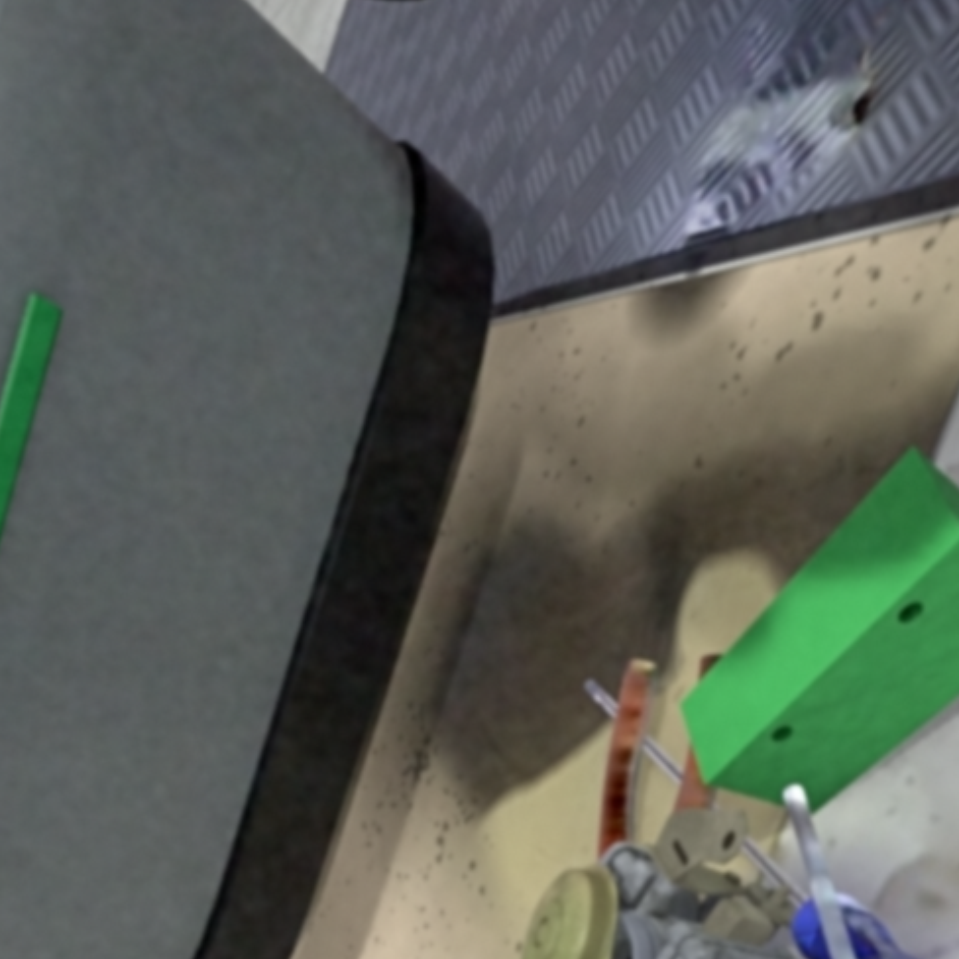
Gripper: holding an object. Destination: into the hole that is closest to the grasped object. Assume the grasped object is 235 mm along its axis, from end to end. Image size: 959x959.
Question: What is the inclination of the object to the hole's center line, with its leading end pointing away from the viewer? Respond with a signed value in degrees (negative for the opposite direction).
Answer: 9

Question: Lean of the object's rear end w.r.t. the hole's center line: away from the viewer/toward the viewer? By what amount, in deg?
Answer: Toward, 9°

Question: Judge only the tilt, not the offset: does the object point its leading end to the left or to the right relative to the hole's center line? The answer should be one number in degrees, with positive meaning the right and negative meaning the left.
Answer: 4

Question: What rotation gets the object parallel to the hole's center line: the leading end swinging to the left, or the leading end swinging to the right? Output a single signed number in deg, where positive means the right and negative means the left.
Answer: -4

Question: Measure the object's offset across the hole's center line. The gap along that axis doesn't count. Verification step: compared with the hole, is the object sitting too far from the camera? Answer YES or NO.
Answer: NO

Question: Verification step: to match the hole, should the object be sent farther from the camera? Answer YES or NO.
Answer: YES
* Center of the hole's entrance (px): (782, 733)
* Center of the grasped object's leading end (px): (792, 790)
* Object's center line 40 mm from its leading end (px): (824, 904)
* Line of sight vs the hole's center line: 54°
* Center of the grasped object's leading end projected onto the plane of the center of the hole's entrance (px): (766, 721)
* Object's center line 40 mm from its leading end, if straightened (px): (837, 911)
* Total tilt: 9°
